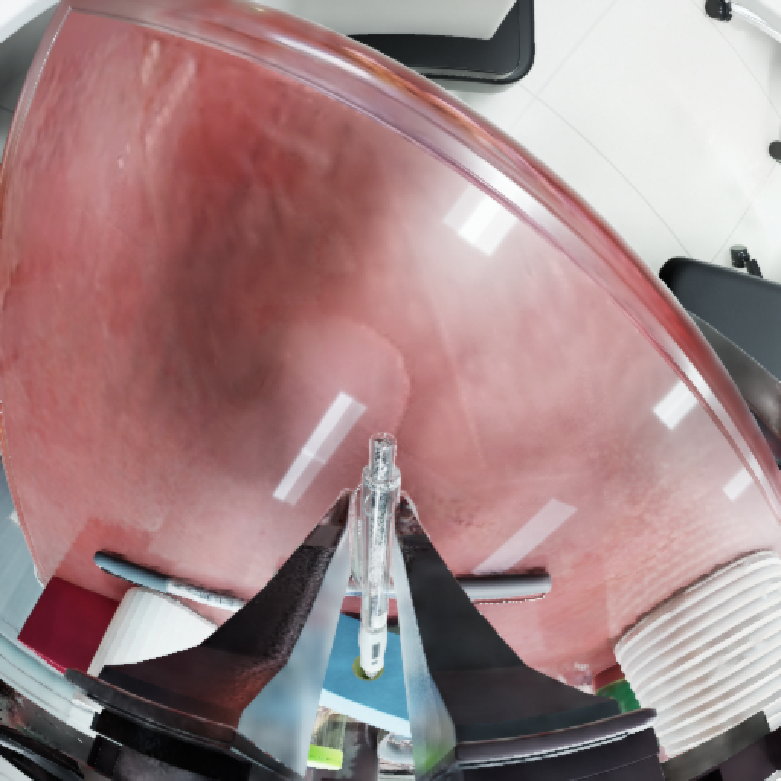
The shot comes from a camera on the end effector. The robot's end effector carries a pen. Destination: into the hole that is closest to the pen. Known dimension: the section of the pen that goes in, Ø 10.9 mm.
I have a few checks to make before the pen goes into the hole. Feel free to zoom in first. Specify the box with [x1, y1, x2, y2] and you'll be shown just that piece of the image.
[300, 570, 460, 730]
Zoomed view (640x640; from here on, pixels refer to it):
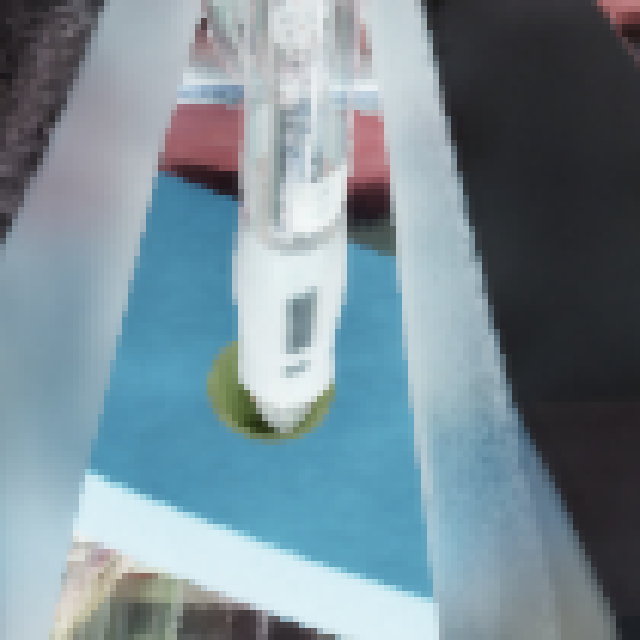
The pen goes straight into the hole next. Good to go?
Not yet. Tilt the pen's rear end 4 degrees to the near side, pivoting on its leading end. Move the pen 2 mm left and 7 mm to the far side. Then push it straight in.
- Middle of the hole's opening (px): (271, 386)
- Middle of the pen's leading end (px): (283, 420)
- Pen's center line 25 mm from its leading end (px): (286, 343)
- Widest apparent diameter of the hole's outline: 108 px
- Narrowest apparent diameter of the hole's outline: 93 px
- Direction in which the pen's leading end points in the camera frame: [-0.05, 0.90, 0.44]
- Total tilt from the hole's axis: 4 degrees
